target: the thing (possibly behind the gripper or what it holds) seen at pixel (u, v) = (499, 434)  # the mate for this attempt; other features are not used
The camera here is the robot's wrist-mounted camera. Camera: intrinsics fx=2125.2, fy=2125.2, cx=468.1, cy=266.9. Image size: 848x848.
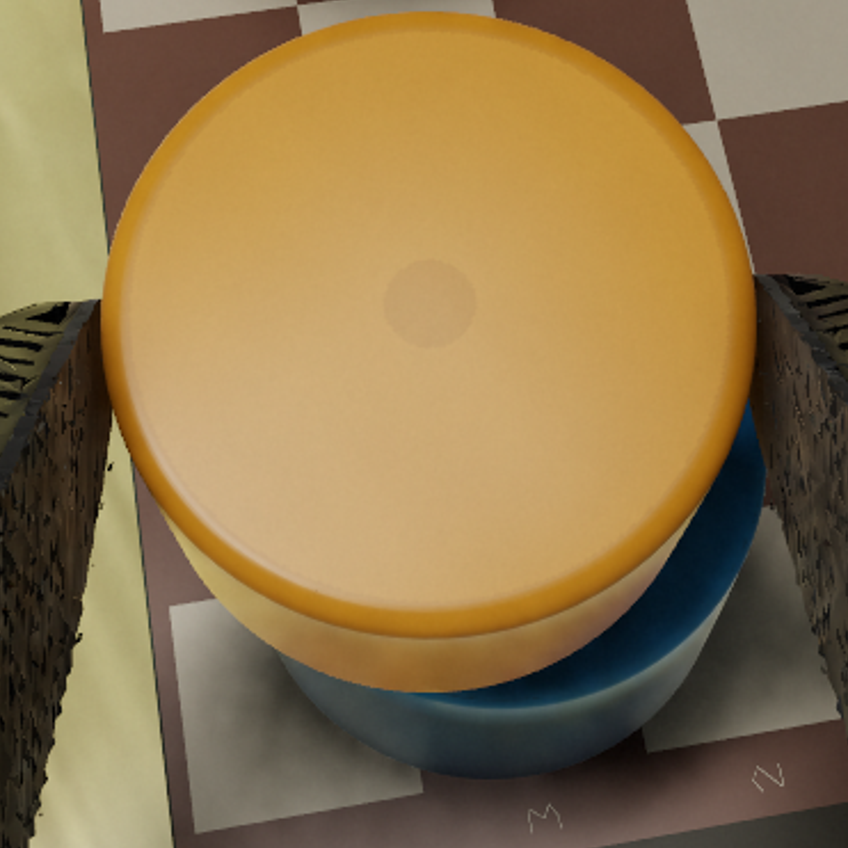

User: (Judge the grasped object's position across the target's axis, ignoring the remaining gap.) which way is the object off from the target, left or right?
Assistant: left
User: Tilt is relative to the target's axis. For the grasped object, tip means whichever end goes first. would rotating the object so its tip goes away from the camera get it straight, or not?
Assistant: no
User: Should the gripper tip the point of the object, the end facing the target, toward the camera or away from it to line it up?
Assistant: Toward the camera
